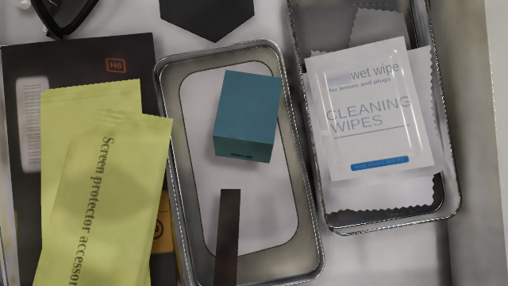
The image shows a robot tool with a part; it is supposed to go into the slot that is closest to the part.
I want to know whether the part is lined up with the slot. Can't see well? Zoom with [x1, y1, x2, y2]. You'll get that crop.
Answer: [170, 110, 330, 270]
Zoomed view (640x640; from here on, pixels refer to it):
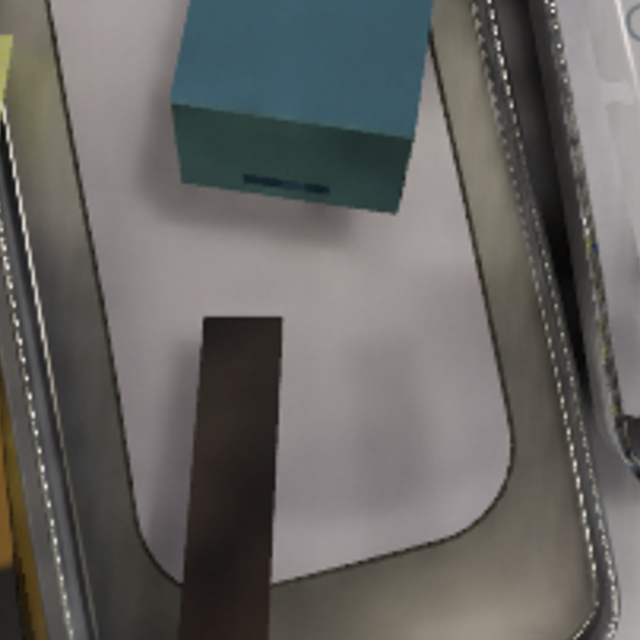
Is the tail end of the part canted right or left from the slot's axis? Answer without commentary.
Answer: right
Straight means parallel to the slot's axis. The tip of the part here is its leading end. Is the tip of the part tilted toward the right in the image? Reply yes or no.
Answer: no
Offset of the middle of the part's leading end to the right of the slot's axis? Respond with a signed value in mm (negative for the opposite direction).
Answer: -2.7
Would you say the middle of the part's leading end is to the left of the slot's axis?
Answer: yes
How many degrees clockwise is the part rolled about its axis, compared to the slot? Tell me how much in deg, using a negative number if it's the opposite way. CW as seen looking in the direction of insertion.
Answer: 2.7
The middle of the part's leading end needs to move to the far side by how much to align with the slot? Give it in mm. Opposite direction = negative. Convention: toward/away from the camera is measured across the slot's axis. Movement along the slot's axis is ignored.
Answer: -5.9
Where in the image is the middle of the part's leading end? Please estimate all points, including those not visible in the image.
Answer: [243, 316]
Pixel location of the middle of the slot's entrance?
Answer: [286, 184]
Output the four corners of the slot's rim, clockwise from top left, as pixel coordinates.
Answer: [243, 173], [330, 186], [329, 195], [243, 182]
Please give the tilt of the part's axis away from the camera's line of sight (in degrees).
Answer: 73.0°
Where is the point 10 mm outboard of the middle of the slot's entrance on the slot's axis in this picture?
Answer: [274, 255]
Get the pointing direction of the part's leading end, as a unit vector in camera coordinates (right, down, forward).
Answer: [0.03, -0.91, 0.40]
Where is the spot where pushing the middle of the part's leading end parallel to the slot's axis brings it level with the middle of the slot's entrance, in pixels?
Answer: [264, 197]
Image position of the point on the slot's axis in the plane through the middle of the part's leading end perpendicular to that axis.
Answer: [266, 306]
